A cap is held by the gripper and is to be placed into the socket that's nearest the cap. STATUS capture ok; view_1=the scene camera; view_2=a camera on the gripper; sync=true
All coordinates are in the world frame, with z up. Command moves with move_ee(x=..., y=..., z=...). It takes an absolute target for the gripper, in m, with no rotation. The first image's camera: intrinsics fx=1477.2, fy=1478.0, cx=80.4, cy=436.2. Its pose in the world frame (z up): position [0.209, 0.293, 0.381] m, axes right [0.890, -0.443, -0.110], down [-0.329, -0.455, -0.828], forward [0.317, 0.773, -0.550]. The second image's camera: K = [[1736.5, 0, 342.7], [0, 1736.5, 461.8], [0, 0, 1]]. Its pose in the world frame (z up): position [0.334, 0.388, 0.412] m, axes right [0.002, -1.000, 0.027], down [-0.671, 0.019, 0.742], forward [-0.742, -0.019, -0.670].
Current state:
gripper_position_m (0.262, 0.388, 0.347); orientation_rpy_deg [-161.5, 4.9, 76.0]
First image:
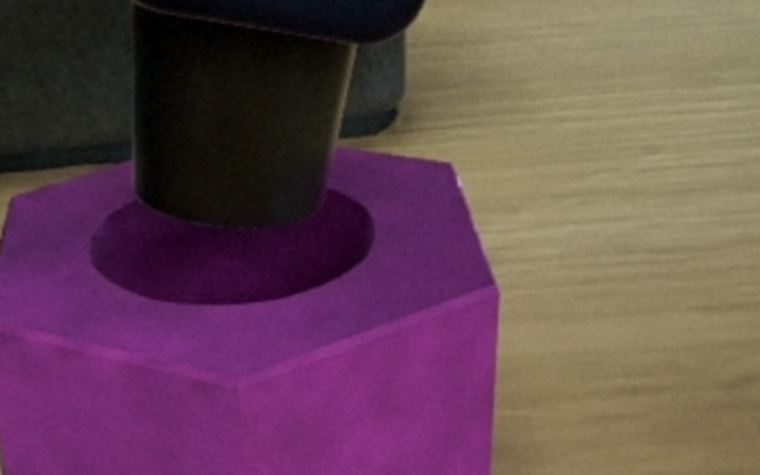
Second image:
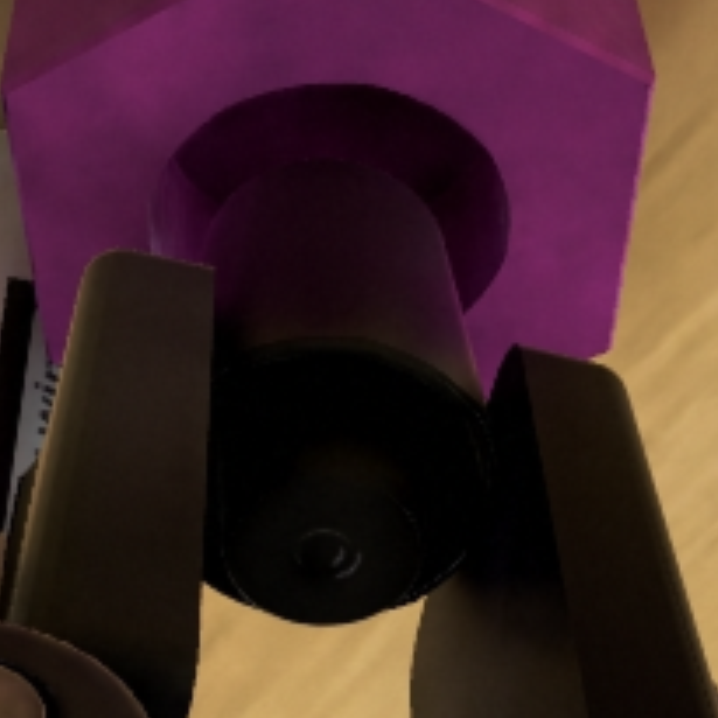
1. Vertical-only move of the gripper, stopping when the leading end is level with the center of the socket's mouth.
move_ee(x=0.262, y=0.388, z=0.344)

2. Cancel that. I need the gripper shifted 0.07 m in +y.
move_ee(x=0.262, y=0.458, z=0.347)
